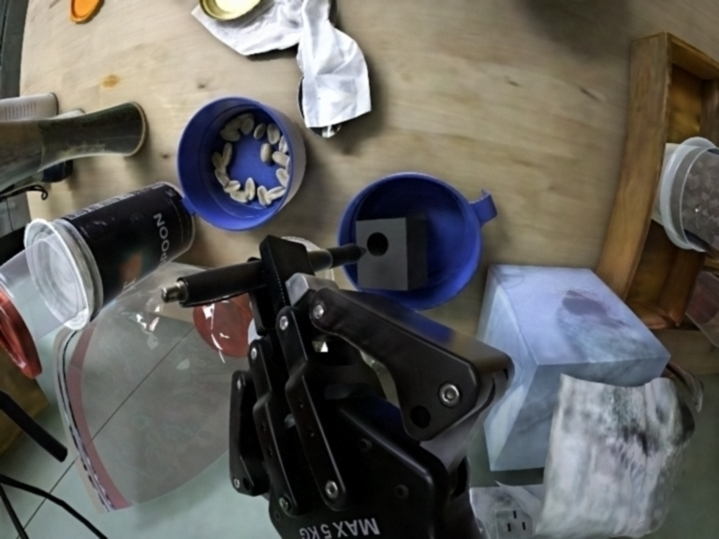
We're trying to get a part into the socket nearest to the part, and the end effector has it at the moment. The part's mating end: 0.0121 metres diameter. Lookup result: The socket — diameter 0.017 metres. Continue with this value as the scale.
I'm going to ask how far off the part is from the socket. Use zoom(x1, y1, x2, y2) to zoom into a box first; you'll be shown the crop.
zoom(290, 200, 410, 320)
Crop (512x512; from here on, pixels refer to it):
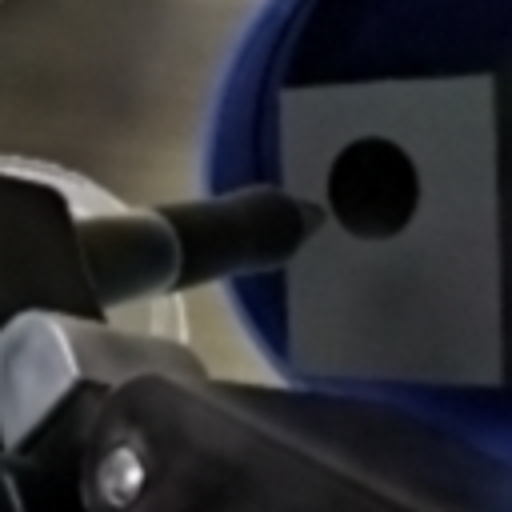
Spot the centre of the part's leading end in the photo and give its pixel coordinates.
(319, 215)
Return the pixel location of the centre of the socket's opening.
(372, 189)
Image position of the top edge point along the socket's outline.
(368, 136)
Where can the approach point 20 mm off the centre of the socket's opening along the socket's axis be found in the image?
(306, 192)
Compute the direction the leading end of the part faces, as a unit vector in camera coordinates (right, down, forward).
[0.49, -0.15, 0.86]
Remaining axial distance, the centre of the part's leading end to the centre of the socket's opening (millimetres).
18 mm
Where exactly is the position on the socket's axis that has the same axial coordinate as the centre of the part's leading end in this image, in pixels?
(313, 192)
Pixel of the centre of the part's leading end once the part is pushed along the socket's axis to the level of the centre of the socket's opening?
(378, 211)
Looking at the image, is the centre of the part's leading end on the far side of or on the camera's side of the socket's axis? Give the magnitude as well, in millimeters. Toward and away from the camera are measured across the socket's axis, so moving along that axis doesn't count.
camera's side, 1 mm
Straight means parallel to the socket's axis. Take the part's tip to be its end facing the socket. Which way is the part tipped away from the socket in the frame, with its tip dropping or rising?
rising
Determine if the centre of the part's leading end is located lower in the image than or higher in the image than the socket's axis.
lower
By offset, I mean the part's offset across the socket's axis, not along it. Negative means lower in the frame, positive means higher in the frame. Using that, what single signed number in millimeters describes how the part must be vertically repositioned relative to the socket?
+4 mm
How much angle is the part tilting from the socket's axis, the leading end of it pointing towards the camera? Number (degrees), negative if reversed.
-3
